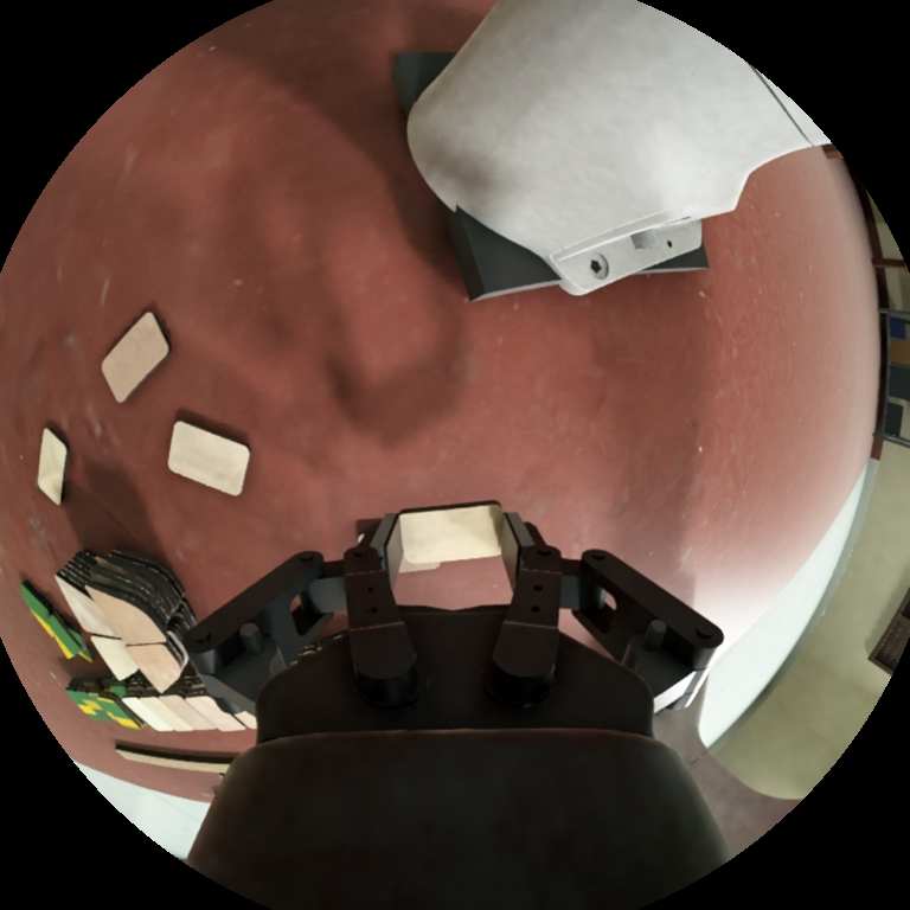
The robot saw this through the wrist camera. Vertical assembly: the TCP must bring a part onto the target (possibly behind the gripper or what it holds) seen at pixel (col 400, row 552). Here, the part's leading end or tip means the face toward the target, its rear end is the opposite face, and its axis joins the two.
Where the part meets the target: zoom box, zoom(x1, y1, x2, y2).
zoom(260, 380, 550, 670)
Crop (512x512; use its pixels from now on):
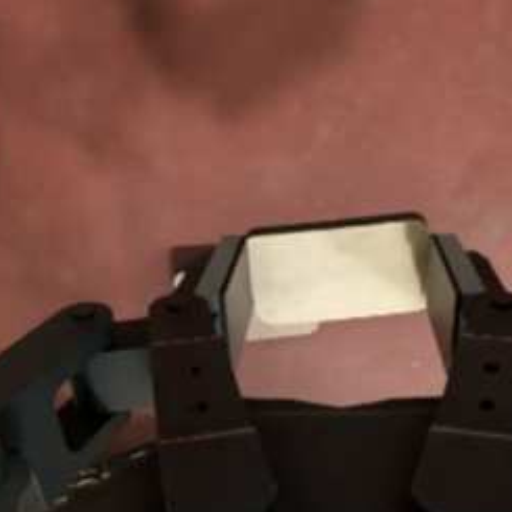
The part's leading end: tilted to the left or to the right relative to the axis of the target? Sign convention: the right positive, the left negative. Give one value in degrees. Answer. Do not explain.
17
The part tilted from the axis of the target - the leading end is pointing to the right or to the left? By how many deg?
right, 17 degrees
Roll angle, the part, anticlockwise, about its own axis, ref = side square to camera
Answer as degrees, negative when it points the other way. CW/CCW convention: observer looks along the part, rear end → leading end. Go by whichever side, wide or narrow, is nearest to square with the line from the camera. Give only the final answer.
6
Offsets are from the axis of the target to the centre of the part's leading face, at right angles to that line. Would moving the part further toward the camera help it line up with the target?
No
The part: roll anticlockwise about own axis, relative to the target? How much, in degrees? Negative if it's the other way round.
9
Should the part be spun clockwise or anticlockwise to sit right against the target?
clockwise
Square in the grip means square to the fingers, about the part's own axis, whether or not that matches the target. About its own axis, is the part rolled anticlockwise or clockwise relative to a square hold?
anticlockwise
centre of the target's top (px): (249, 304)
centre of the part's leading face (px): (339, 265)
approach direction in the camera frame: [-0.28, -0.25, 0.93]
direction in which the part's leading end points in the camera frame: [-0.01, -0.37, 0.93]
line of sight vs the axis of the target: 32 degrees
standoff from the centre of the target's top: 34 mm
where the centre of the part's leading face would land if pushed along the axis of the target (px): (310, 217)
